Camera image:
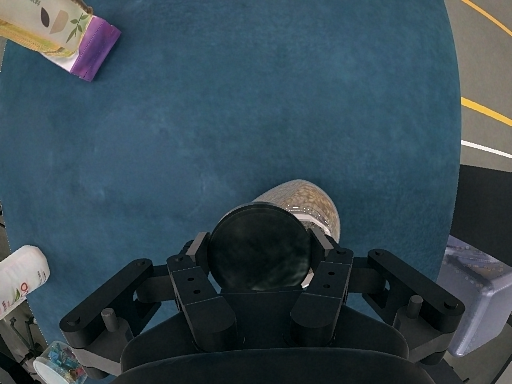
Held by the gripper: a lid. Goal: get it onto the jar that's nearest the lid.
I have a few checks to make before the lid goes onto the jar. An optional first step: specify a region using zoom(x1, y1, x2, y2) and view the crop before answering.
zoom(130, 100, 380, 350)
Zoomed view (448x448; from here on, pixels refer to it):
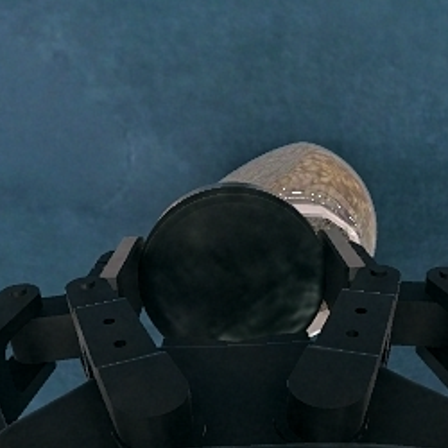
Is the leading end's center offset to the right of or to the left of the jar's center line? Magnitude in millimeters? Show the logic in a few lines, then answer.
Leading end at (232, 268), jar at (300, 280)
Gap along the axis ≈ 9.9 mm
Pushed straight on, it lands at (230, 258)
Its miss has a component of 60.4 px to the left
Scale that way ≈ 2.6 px/mm
Offset = 60.4 / 2.6 = 23.2 mm
So: 23.2 mm left
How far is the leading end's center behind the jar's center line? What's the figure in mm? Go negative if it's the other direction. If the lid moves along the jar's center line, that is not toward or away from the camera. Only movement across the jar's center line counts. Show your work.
Leading end at (232, 268), jar at (300, 280)
Gap along the axis ≈ 9.9 mm
Pushed straight on, it lands at (230, 258)
Its miss has a component of 41.6 px toward the viewer
Scale that way ≈ 2.32 px/mm
Offset = 41.6 / 2.32 = 17.9 mm
So: -17.9
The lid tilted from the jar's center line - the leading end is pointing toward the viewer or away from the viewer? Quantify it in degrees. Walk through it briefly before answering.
Leading end at (232, 268)
10 mm back along its center line: (232, 278)
If it were straight, that would be at (233, 280)
The difference has a component of 3.0 px toward the viewer
At about 2.66 px/mm, that's 3.0 / 2.66 = 1.1 mm
Its tail end leans asin(1.1 / 10) = 6° that way, so its leading end points away from the viewer
So: 6° away
